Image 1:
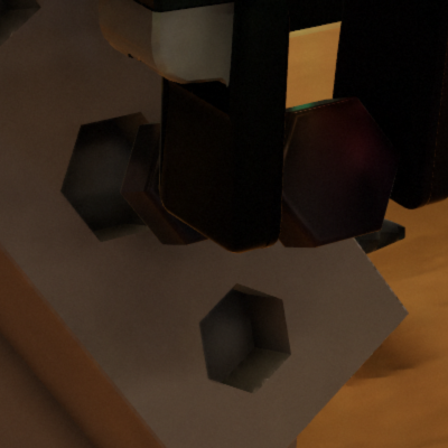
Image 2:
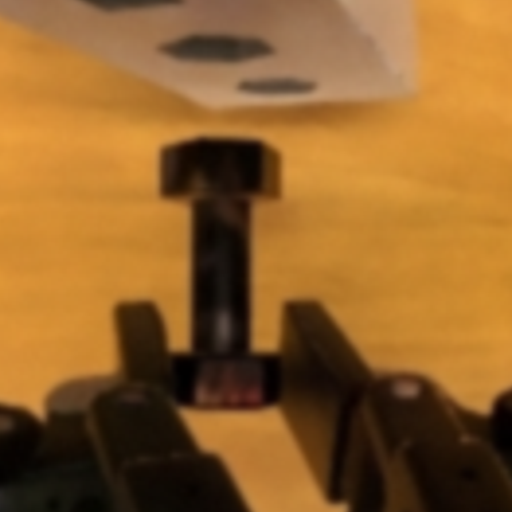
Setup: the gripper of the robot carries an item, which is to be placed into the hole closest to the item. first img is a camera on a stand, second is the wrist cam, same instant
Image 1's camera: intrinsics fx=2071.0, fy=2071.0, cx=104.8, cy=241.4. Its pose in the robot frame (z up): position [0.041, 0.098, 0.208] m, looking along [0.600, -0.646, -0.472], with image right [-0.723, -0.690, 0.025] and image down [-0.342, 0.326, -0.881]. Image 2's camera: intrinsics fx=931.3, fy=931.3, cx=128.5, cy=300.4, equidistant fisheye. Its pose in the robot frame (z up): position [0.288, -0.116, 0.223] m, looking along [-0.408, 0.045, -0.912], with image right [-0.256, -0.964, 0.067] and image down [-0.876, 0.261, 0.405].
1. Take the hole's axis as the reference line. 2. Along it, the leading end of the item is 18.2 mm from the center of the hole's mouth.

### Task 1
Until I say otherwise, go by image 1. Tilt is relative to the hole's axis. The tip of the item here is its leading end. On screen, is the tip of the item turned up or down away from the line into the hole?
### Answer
down
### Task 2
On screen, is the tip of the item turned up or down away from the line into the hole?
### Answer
down
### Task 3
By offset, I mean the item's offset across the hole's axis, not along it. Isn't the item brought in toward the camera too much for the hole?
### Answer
No
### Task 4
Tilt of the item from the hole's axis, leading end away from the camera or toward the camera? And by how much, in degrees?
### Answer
Away, 1°
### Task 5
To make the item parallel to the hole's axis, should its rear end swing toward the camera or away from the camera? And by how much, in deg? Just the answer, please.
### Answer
Away, 1°
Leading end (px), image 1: [176, 177]
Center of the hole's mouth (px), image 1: [120, 176]
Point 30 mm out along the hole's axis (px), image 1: [210, 183]
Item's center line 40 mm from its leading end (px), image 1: [308, 172]
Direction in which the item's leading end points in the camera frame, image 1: [-0.45, -0.01, 0.89]
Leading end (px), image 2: [221, 144]
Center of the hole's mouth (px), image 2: [216, 49]
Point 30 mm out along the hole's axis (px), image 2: [217, 208]
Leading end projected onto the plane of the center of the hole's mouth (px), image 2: [220, 49]
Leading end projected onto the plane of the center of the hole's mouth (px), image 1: [124, 174]
